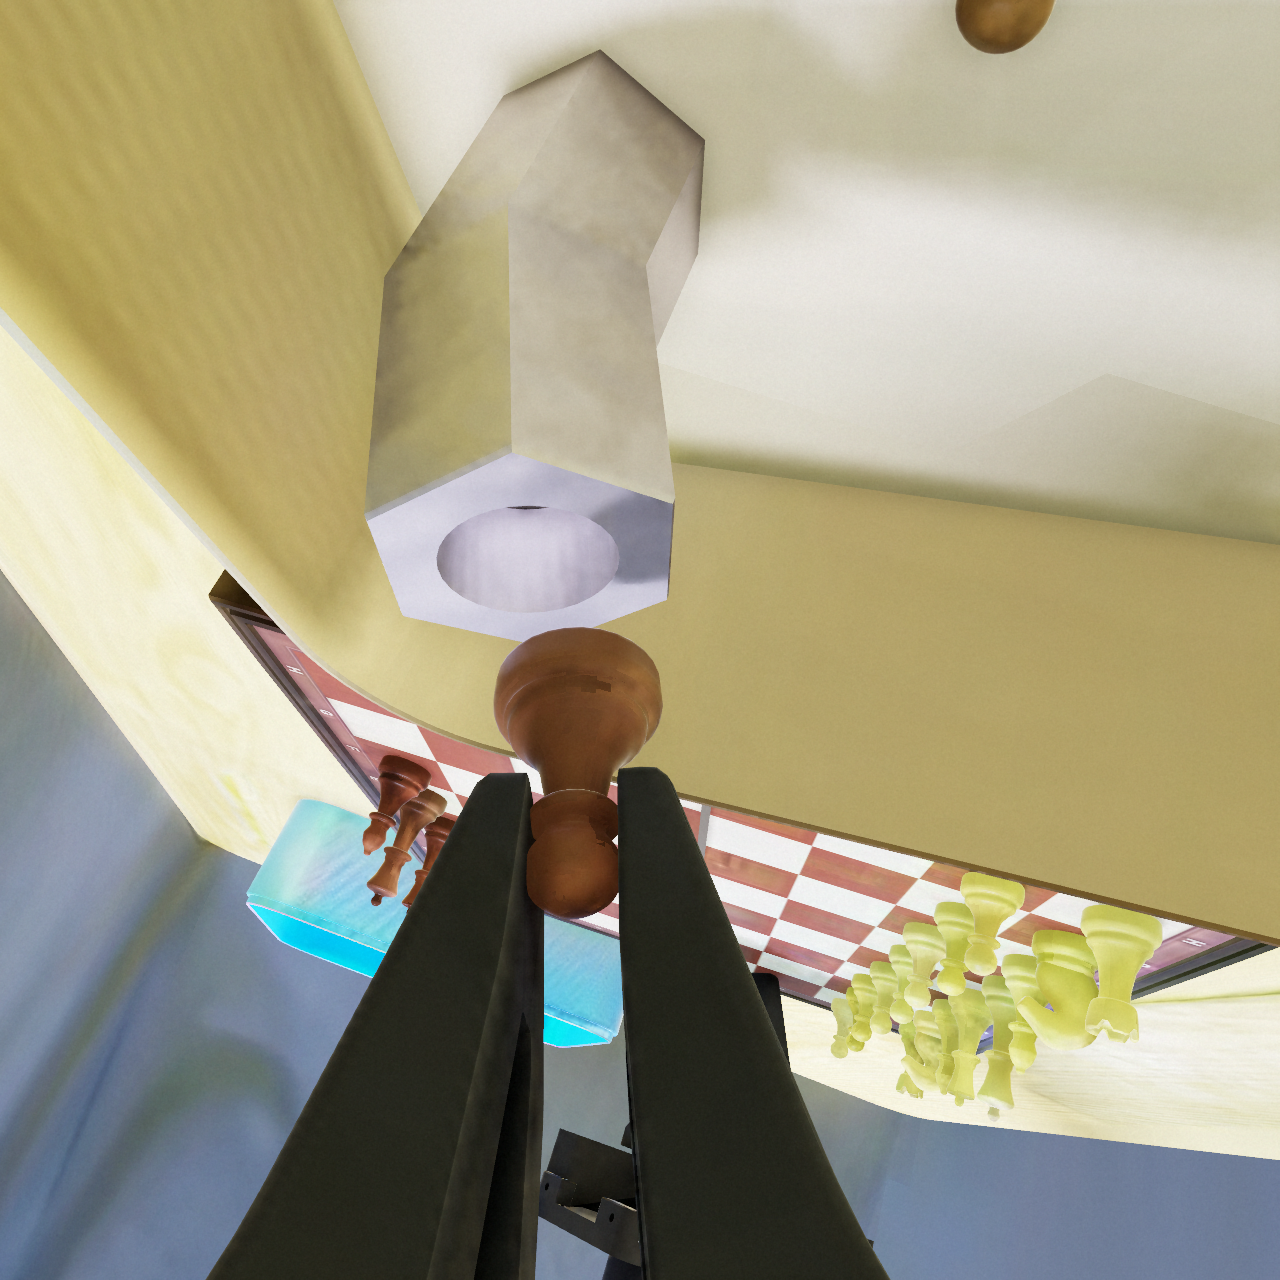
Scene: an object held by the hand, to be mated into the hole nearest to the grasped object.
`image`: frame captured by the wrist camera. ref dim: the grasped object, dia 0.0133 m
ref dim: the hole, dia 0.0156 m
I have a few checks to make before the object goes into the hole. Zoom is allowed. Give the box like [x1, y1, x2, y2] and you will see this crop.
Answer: [260, 350, 890, 980]
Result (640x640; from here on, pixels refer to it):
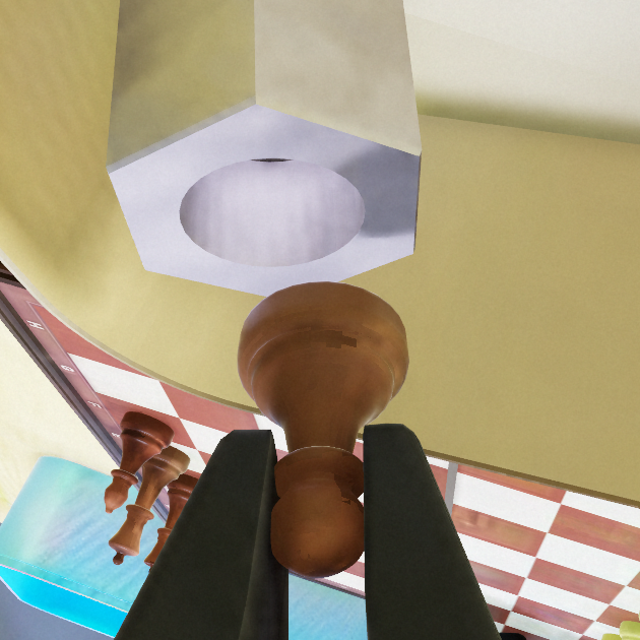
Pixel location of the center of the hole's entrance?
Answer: (273, 217)
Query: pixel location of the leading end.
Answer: (323, 338)
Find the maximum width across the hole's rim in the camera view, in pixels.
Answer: 186 px
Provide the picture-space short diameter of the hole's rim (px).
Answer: 108 px
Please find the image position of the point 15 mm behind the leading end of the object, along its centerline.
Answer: (322, 499)
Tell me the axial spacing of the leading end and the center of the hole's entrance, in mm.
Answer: 11.6 mm
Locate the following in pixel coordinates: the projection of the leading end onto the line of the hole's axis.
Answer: (276, 337)
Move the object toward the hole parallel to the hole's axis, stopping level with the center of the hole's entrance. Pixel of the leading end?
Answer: (317, 218)
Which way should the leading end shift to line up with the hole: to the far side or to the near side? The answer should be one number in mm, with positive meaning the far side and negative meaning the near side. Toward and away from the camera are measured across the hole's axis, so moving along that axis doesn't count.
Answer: -0.5
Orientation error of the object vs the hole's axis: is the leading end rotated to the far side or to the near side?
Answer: Far side
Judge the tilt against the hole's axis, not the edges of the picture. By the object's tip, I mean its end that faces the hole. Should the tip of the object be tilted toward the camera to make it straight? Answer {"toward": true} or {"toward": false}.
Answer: {"toward": true}
